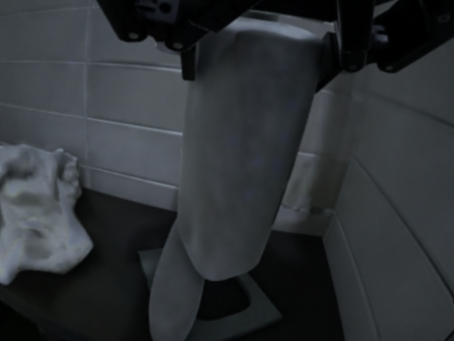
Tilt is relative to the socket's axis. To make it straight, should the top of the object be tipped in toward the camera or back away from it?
It should be tipped 11 degrees back away from the camera.

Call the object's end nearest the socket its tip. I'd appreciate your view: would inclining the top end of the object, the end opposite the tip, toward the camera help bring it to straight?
No

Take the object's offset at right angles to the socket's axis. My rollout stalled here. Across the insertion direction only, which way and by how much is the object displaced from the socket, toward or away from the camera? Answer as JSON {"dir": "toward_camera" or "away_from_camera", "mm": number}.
{"dir": "away_from_camera", "mm": 16.4}

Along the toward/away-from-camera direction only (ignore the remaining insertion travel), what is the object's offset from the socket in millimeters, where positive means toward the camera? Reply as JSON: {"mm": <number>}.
{"mm": -16.4}
